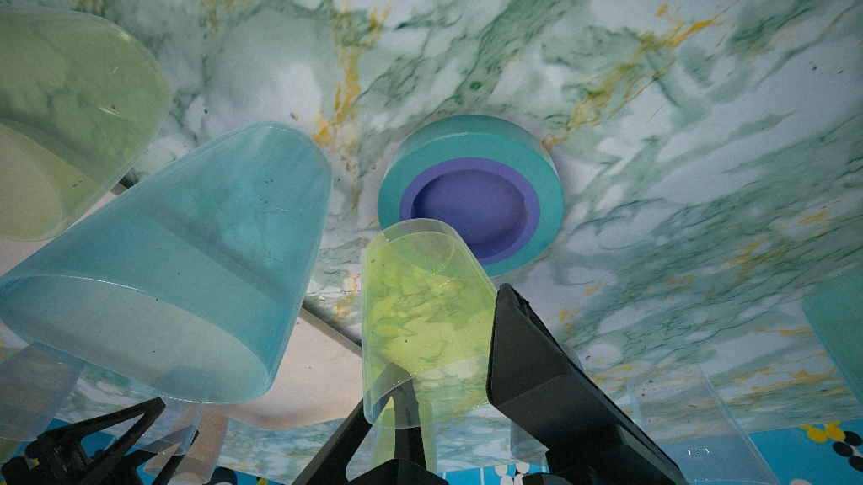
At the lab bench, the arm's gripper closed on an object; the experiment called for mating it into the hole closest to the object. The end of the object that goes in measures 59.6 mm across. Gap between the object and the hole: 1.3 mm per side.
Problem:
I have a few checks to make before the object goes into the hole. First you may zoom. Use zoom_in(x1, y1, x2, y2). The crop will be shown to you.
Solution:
zoom_in(210, 110, 560, 460)
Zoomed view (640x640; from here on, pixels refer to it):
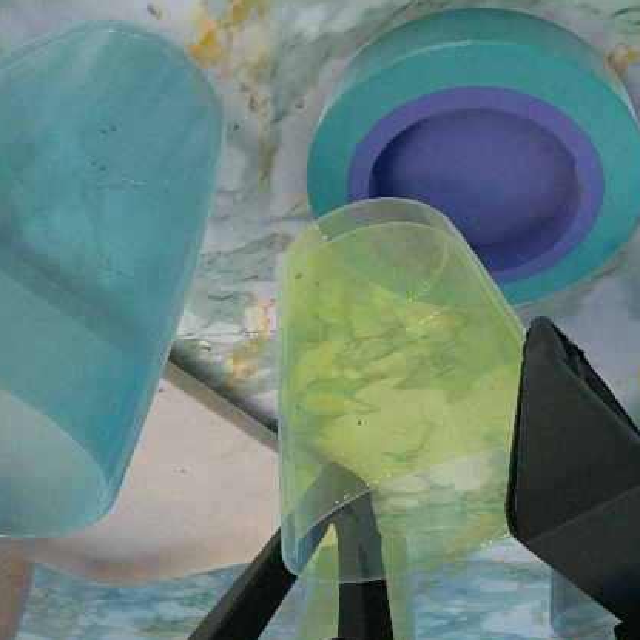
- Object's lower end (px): (369, 261)
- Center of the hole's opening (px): (472, 200)
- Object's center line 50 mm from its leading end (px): (415, 406)
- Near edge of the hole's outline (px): (487, 108)
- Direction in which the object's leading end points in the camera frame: [-0.27, -0.72, 0.64]
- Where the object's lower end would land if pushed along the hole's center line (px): (372, 240)
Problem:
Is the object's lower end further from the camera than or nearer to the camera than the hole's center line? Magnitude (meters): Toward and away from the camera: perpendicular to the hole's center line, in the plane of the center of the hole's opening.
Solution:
Further, 0.020 m
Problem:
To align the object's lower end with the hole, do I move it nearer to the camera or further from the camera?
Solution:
Nearer
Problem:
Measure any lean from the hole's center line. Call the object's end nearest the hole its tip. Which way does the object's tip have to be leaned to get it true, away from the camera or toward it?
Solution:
Away
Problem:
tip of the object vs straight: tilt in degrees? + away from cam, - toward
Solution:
-4°
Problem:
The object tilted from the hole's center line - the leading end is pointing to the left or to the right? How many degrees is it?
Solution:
Left, 20°
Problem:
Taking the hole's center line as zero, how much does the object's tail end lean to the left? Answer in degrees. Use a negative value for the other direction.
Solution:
-20
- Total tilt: 21°
